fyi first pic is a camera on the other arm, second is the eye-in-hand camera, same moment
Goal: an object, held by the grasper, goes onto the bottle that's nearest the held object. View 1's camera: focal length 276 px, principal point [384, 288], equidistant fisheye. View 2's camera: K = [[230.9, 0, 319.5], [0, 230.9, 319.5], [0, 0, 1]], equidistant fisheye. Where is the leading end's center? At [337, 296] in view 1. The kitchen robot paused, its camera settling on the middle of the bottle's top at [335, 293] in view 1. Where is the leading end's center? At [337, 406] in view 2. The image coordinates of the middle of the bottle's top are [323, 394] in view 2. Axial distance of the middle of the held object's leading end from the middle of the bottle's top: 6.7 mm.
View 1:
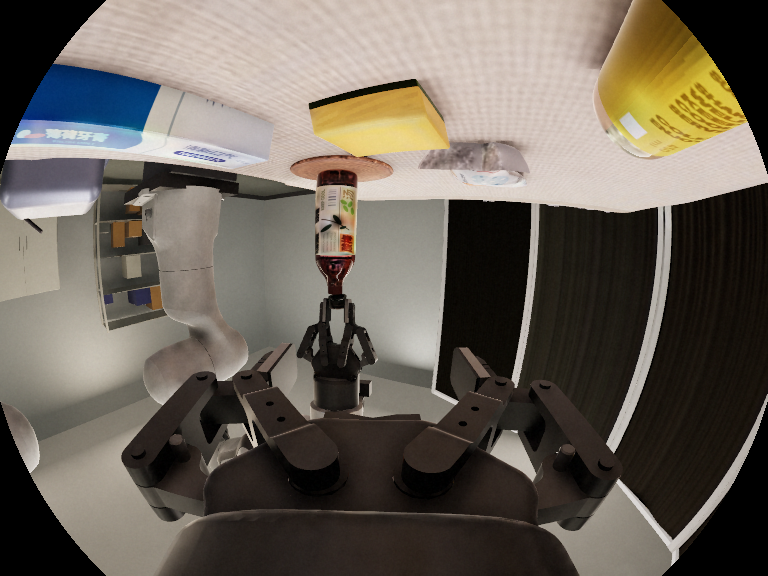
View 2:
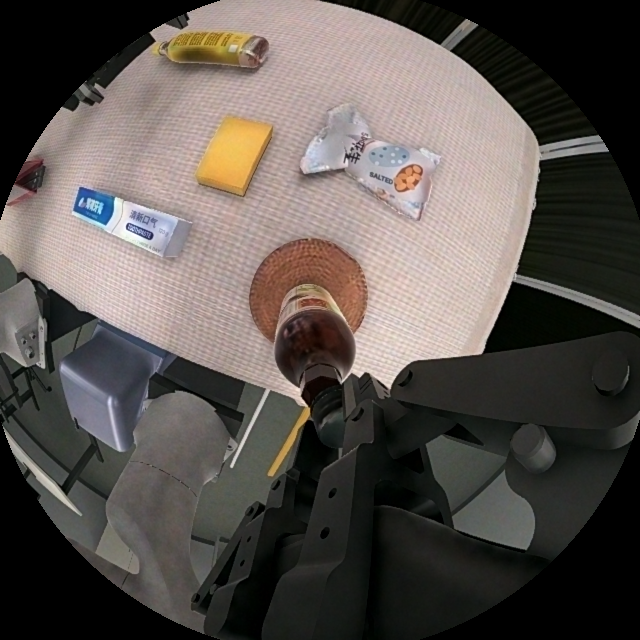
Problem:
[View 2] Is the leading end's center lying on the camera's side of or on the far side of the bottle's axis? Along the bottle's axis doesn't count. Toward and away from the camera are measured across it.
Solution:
far side
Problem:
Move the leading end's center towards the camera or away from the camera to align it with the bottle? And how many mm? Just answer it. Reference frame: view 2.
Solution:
towards, 5.2 mm
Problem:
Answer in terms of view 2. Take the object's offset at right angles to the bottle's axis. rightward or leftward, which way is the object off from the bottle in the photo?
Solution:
rightward
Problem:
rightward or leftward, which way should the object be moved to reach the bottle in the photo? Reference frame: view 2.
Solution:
leftward
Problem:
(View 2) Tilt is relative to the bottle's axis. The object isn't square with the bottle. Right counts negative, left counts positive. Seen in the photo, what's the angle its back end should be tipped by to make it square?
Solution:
7.1°
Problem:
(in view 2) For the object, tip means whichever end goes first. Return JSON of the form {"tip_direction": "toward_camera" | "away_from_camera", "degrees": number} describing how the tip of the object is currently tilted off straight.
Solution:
{"tip_direction": "toward_camera", "degrees": 4.2}
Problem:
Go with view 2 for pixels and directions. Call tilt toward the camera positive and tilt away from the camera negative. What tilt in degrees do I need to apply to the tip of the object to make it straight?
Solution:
-4.2°
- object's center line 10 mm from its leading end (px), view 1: [337, 302]
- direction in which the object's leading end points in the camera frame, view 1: [-0.04, -0.95, -0.30]
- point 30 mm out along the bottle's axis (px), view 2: [330, 434]
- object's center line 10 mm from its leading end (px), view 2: [343, 419]
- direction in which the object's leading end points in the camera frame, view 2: [-0.23, -0.35, 0.91]
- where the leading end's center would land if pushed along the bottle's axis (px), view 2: [335, 399]
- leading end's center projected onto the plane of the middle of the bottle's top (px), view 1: [337, 292]
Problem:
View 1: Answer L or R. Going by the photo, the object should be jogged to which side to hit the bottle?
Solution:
L
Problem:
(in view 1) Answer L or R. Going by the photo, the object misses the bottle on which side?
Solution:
R
